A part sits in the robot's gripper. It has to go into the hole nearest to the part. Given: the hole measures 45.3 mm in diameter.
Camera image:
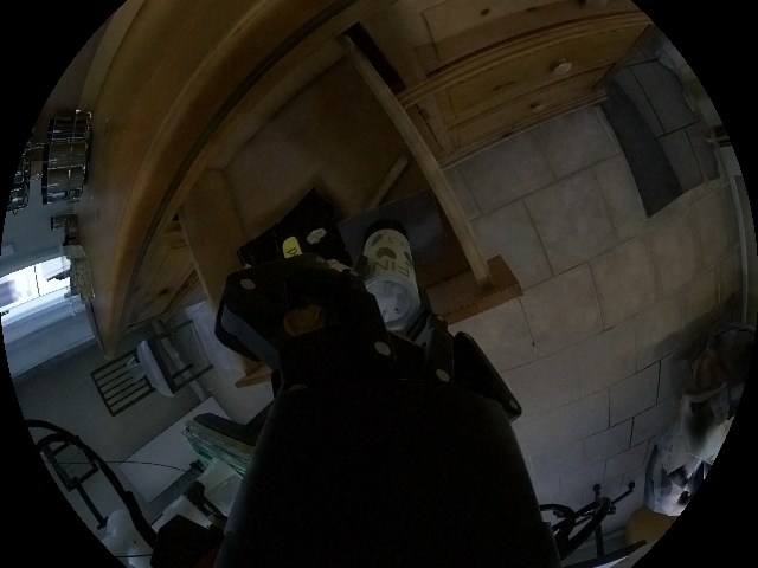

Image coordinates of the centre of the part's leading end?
[387, 249]
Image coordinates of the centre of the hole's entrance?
[385, 242]
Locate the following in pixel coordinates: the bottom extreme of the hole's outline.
[385, 264]
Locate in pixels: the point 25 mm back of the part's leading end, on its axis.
[387, 260]
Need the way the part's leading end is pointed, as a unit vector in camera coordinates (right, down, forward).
[0.03, -0.48, 0.88]
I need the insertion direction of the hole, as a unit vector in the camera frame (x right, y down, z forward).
[-0.01, -0.35, 0.94]
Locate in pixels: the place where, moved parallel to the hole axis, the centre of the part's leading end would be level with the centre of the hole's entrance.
[386, 245]
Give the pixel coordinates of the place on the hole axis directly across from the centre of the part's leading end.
[386, 246]
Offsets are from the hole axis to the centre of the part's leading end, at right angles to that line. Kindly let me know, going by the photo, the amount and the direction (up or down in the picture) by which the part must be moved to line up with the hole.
Up, 2.8 mm
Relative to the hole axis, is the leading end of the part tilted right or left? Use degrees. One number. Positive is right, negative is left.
3
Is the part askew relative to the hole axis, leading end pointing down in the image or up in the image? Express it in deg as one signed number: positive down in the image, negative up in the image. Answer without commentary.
-8
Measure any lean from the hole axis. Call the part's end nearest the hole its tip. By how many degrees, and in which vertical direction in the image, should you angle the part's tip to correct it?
8° down
